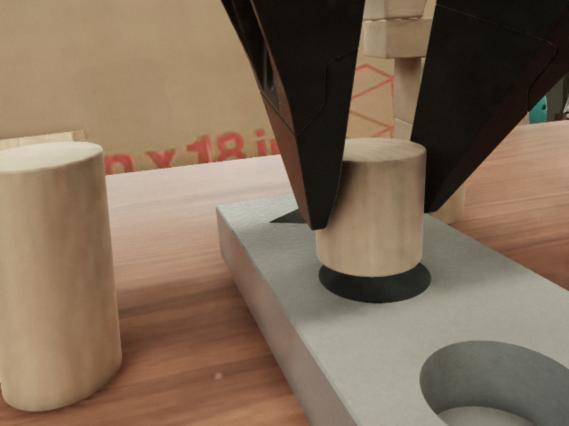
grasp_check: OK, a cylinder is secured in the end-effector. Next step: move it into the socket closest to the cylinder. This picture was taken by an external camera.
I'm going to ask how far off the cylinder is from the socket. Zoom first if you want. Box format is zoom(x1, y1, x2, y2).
zoom(280, 100, 510, 330)
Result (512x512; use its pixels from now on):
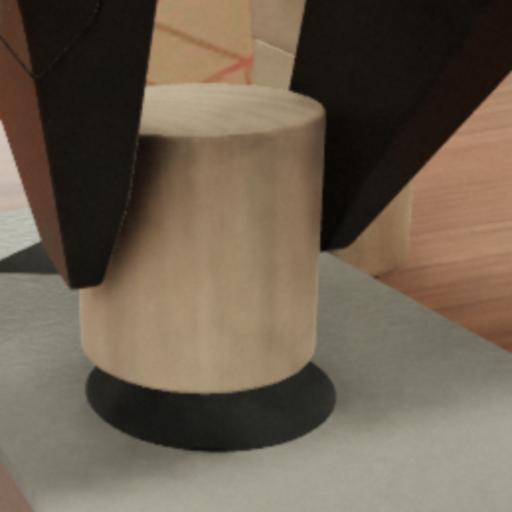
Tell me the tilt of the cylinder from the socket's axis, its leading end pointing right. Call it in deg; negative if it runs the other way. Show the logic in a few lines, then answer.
Leading end at (195, 342)
20 mm back along its center line: (198, 189)
If it were straight, that would be at (197, 190)
The difference has a component of 1.2 px right
At about 8.53 px/mm, that's 1.2 / 8.53 = 0.1 mm
Its tail end leans asin(0.1 / 20) = 0° that way
Answer: 0
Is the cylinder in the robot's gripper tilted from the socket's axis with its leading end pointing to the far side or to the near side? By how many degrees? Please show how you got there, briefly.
Leading end at (195, 342)
20 mm back along its center line: (198, 189)
If it were straight, that would be at (197, 190)
The difference has a component of 0.8 px to the far side
At about 2.57 px/mm, that's 0.8 / 2.57 = 0.3 mm
Its tail end leans asin(0.3 / 20) = 1° that way, so its leading end points to the near side
Answer: Near side, 1°
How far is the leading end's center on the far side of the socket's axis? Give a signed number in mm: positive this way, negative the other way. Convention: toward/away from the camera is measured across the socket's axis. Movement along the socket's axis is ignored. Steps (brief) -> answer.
Leading end at (195, 342), socket at (208, 387)
Gap along the axis ≈ 5.1 mm
Pushed straight in, it lands at (195, 379)
Its miss has a component of 7.6 px to the far side
Scale that way ≈ 3.72 px/mm
Offset = 7.6 / 3.72 = 2.0 mm
Answer: 2.0
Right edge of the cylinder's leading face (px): (314, 346)
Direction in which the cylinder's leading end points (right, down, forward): [0.04, 0.94, 0.34]
